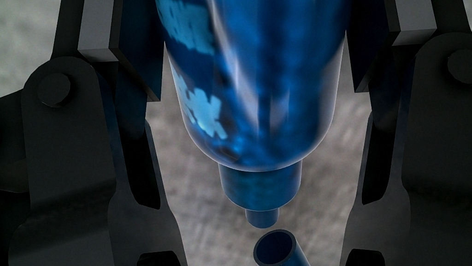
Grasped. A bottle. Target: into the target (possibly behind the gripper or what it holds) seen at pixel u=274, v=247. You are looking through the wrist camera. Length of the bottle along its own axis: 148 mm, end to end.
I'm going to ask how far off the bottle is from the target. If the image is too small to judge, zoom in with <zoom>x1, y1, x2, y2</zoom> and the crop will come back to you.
<zoom>180, 106, 340, 266</zoom>
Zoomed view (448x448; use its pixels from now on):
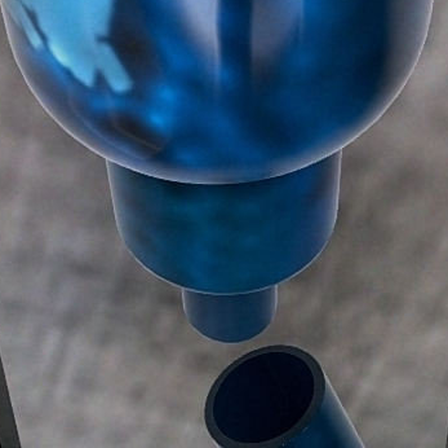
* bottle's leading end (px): (230, 305)
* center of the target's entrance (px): (262, 395)
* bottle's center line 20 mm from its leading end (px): (225, 208)
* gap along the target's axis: 15.5 mm
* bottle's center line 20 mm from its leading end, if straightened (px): (166, 195)
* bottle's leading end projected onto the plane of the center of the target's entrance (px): (273, 381)

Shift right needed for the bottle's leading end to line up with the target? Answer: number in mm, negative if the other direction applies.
-2.3

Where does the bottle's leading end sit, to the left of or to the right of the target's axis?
right

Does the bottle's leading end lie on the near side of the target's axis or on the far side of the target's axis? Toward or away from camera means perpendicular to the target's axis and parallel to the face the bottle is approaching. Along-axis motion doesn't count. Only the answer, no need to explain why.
far side

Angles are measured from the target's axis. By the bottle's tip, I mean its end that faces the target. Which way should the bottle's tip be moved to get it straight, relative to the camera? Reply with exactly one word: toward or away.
toward

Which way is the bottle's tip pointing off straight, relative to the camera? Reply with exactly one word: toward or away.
away
